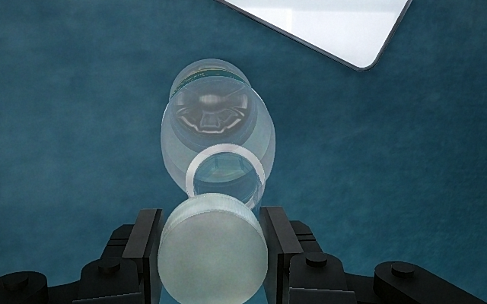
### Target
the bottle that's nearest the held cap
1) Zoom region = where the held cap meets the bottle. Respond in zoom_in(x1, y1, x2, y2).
zoom_in(110, 104, 310, 304)
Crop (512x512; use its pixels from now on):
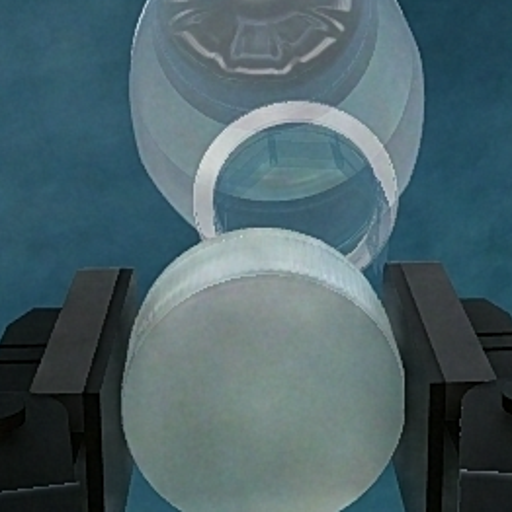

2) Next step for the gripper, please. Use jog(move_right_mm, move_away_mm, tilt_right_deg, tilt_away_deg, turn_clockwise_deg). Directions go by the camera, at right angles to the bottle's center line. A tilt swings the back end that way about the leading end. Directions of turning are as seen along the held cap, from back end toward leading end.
jog(6.8, -3.9, 0, 2, 0)
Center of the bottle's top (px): (302, 240)
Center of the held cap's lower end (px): (261, 347)
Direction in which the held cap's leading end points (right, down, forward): [-0.09, -0.23, 0.97]
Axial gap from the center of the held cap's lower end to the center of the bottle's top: 24.0 mm
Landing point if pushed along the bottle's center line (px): (256, 272)
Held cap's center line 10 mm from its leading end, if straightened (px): (263, 385)
